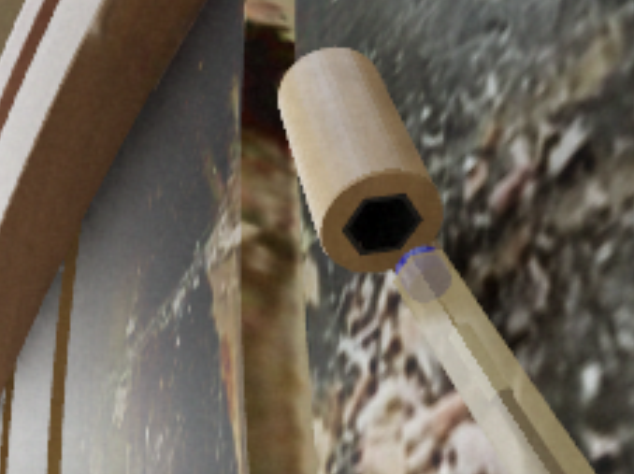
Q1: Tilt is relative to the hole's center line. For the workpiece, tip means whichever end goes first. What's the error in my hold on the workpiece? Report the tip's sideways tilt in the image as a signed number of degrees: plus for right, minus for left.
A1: -5.8°
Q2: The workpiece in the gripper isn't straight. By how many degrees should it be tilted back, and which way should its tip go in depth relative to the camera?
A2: 2.5°, tip away from the camera
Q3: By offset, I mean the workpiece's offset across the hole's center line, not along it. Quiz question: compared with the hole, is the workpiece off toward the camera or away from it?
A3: Toward it
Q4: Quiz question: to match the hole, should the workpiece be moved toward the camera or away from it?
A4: Away from it
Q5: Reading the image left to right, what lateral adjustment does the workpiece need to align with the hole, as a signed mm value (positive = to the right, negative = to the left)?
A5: -2.1 mm
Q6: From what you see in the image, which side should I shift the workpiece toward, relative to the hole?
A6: The left
